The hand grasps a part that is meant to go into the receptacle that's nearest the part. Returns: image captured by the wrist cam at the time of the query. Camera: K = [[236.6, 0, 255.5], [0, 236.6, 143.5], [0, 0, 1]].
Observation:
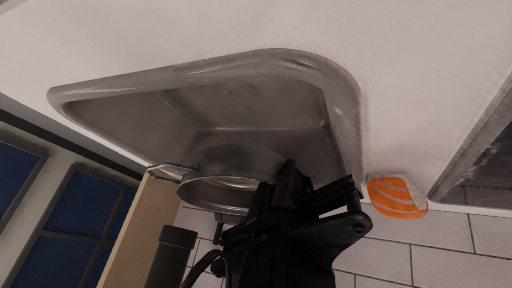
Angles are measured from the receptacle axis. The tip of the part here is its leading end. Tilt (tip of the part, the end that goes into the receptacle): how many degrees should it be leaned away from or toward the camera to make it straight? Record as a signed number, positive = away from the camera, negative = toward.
-7°

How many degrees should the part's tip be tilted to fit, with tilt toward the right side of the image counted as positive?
6°

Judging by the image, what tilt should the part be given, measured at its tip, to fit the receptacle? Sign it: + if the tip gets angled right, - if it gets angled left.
6°

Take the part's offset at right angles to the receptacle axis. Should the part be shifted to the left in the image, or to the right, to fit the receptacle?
It should be shifted to the left.

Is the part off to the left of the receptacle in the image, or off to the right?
It's off to the right.

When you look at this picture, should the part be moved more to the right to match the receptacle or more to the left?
left
